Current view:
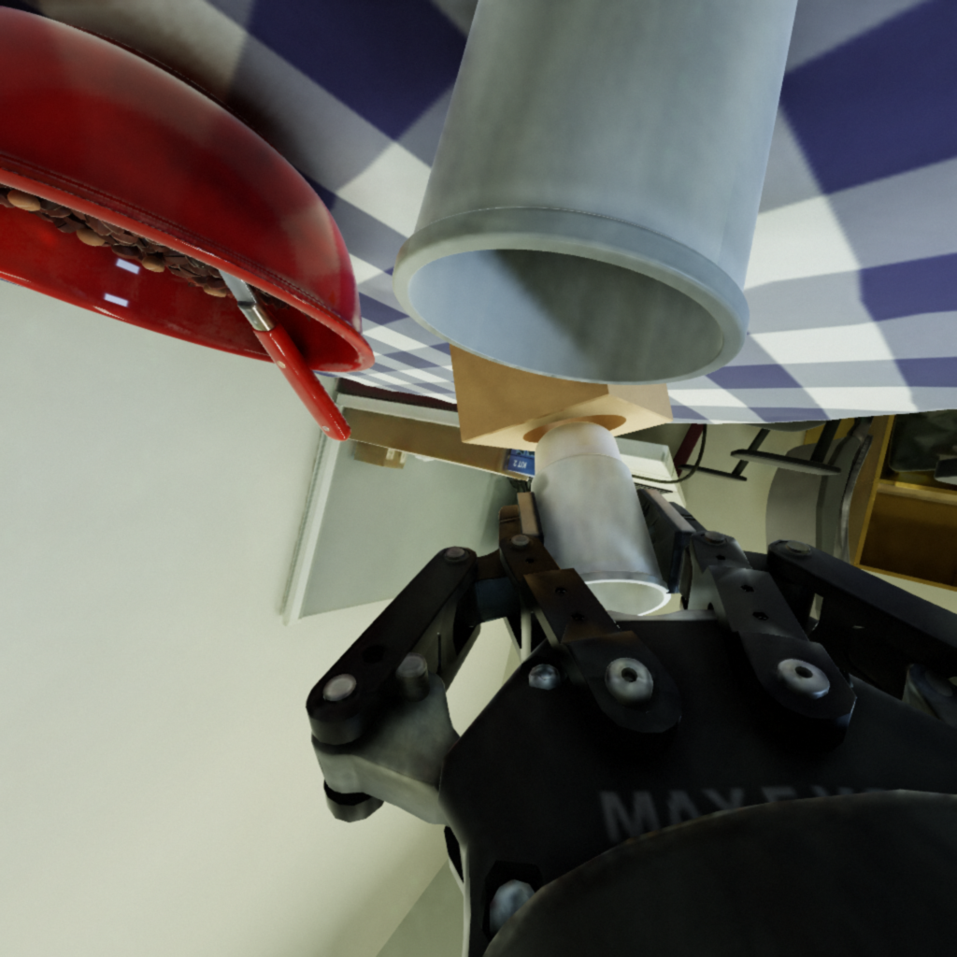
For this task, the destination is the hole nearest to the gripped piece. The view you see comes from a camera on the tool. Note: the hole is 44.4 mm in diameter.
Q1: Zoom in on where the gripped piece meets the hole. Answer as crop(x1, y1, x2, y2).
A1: crop(400, 360, 670, 630)
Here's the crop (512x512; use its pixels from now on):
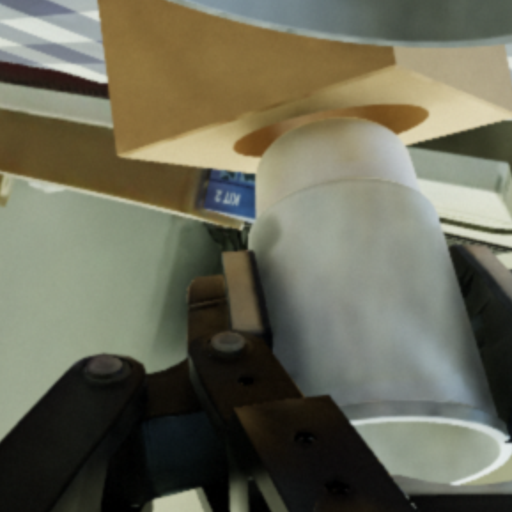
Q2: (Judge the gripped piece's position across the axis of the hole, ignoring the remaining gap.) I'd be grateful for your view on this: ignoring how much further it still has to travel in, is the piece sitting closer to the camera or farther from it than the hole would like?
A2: closer
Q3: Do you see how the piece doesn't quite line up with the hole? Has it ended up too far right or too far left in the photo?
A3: It's ended up too far left.
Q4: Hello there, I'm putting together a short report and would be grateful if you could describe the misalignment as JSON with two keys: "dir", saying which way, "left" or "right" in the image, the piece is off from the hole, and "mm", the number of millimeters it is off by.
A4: {"dir": "left", "mm": 0.8}
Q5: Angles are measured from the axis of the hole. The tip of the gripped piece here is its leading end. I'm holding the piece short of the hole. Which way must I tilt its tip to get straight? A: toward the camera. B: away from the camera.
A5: A
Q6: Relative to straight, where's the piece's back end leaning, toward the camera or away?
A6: It's leaning toward the camera.
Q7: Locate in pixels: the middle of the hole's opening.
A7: (328, 133)
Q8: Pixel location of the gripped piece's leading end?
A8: (328, 156)
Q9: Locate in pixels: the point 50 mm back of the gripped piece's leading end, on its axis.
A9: (361, 363)
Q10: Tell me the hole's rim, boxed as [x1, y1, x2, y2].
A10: [233, 104, 428, 157]
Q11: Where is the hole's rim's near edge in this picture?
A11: (325, 111)
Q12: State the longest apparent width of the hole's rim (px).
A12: 198 px
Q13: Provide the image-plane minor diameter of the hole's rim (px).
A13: 41 px
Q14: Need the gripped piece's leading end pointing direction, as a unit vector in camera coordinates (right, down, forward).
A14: [0.00, -0.83, 0.56]
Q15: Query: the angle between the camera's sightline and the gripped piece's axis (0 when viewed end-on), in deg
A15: 52°
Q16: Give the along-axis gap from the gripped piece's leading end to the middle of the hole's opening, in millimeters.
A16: 6.4 mm
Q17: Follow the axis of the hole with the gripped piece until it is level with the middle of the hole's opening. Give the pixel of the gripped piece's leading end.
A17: (324, 128)
